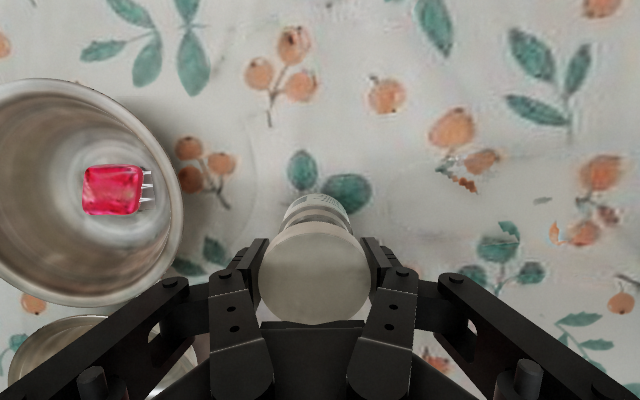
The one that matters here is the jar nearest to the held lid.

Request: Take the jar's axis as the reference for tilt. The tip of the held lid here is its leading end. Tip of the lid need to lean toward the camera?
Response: No
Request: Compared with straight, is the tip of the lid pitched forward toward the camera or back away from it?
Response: The tip is pitched forward toward the camera.
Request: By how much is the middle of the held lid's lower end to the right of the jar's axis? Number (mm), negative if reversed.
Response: 0.0
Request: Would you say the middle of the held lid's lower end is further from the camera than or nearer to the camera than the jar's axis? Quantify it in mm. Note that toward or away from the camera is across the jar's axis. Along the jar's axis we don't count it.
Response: 1.7 mm nearer
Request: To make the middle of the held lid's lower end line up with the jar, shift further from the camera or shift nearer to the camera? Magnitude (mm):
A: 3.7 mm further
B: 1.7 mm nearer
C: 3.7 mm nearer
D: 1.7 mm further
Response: D
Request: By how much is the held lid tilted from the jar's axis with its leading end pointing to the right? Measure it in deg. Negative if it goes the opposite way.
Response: 0
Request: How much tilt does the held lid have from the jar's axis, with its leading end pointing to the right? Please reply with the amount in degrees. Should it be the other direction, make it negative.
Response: 0
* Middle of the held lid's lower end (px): (314, 269)
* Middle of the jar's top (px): (315, 249)
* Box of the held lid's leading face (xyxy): [262, 221, 367, 312]
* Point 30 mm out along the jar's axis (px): (314, 274)
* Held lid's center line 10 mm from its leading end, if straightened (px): (314, 279)
